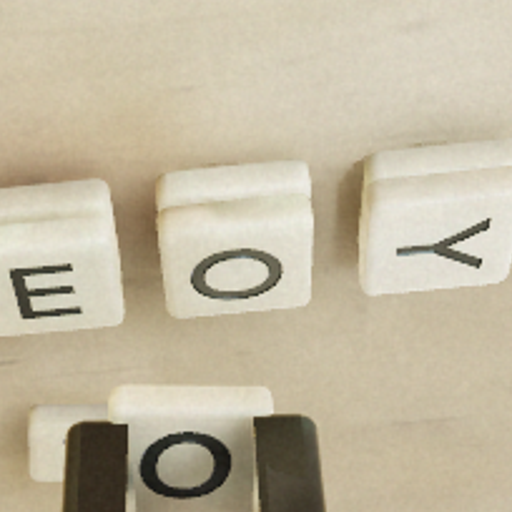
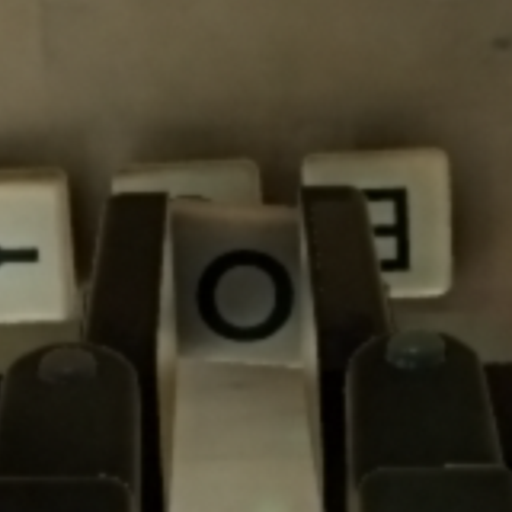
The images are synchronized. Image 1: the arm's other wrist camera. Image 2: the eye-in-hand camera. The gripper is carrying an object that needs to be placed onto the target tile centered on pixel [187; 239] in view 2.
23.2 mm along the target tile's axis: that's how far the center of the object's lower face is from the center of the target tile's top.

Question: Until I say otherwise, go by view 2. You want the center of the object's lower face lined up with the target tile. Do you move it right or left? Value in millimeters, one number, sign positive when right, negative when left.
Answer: -8.2
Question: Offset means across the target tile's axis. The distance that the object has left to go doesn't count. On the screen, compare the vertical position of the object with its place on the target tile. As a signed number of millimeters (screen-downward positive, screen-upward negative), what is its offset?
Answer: -1.1 mm
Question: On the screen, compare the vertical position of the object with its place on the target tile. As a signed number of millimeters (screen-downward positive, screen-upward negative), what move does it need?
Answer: +1.1 mm
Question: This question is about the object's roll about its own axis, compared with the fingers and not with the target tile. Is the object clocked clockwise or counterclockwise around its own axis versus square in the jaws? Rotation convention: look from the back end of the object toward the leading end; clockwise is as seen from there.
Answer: Clockwise
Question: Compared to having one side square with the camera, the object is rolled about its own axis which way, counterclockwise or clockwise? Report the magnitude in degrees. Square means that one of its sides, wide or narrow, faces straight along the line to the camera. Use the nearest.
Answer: Clockwise, 1.5°
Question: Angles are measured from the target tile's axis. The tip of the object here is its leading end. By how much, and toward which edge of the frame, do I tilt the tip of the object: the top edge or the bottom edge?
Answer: 13.5° toward the bottom edge
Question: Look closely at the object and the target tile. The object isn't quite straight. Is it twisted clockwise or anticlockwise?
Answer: clockwise
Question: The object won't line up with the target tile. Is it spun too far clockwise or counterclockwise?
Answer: It's spun 8.3° too far clockwise.
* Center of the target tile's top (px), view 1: [237, 273]
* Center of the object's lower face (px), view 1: [185, 440]
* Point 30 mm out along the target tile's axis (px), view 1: [259, 481]
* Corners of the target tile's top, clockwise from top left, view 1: [157, 235], [314, 218], [311, 308], [168, 323]
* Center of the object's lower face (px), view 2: [244, 276]
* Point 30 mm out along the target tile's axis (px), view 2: [167, 299]
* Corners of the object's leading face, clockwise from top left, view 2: [166, 195], [334, 208], [318, 353], [157, 340]
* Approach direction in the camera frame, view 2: [0.05, -0.14, 0.99]
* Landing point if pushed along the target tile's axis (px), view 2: [251, 231]
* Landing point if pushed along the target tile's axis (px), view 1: [173, 282]
